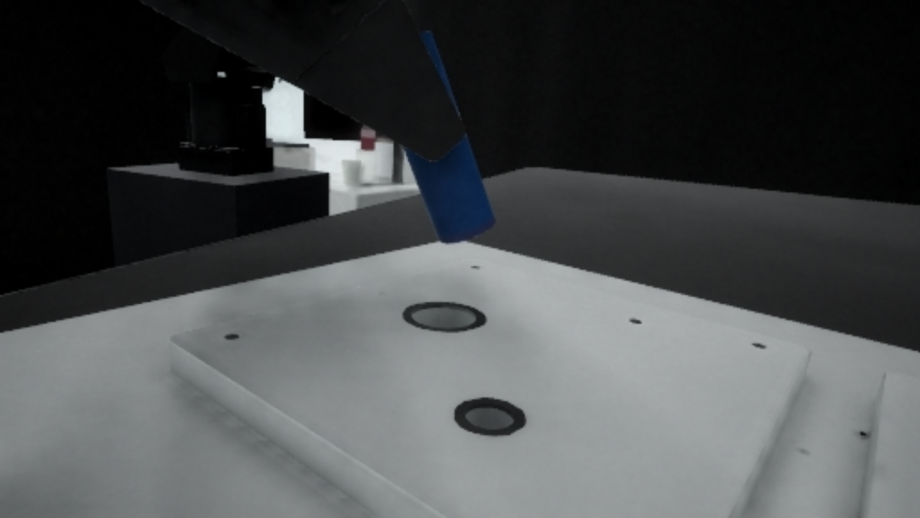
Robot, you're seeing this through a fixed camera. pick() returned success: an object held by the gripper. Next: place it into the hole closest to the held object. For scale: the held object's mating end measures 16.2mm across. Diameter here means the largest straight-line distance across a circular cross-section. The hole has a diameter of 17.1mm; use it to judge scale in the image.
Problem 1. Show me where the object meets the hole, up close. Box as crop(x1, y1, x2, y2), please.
crop(320, 110, 580, 370)
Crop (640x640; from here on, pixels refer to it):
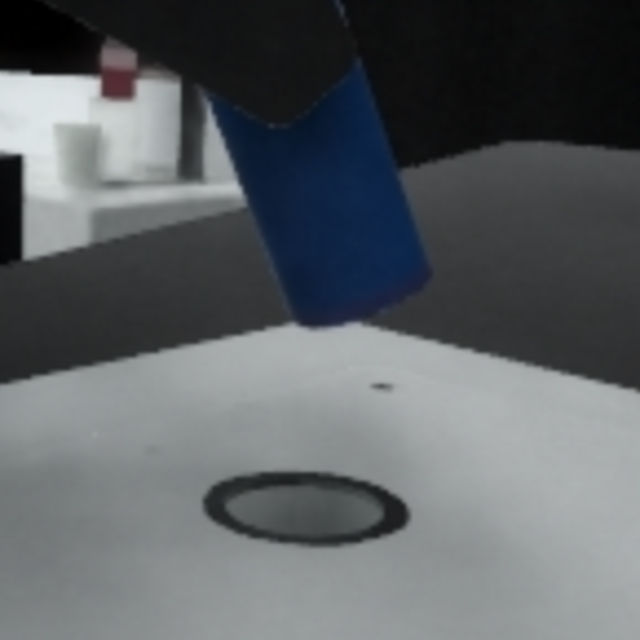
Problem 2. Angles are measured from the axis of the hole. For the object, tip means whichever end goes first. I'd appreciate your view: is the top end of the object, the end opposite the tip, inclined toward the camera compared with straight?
Yes
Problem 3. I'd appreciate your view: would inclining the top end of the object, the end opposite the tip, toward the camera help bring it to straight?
No
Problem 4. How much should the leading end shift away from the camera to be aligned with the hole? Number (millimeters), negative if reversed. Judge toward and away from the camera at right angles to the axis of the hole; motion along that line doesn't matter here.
-7.9
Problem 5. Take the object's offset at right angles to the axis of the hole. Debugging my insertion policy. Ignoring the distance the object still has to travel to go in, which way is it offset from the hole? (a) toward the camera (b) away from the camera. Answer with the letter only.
b
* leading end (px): (362, 299)
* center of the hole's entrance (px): (304, 506)
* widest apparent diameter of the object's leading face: 148 px
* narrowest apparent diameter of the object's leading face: 41 px
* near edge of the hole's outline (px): (301, 536)
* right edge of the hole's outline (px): (385, 511)
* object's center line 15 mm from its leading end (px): (316, 169)
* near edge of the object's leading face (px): (364, 321)
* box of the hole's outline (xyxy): [224, 478, 384, 536]
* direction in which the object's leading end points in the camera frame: [0.32, 0.89, 0.32]
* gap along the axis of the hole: 21.3 mm
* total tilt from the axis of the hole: 23°
